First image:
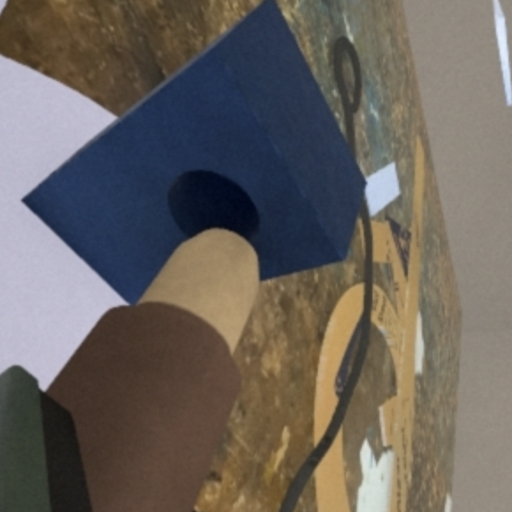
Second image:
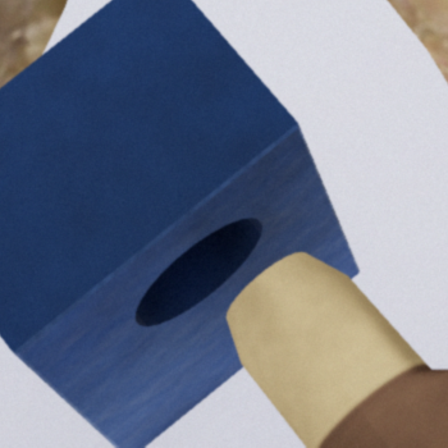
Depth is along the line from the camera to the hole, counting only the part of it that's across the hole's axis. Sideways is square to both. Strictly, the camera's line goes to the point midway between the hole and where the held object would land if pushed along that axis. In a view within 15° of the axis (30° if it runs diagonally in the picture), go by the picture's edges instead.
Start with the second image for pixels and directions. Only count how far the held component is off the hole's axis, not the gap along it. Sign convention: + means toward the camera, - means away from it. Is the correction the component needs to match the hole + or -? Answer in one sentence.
The correction is -.
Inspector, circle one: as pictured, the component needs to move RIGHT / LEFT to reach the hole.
Left
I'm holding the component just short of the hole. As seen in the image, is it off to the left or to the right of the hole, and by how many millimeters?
To the right, 8 mm
